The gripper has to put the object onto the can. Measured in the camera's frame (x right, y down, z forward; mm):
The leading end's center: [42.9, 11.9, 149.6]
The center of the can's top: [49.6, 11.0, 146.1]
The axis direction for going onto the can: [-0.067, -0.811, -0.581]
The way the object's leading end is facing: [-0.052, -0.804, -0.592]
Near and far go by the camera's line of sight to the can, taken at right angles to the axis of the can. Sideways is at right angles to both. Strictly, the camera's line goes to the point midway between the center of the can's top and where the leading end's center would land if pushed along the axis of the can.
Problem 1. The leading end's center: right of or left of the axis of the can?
left
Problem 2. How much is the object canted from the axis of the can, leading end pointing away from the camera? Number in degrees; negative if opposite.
0
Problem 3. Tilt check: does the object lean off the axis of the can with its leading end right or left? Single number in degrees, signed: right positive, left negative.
1
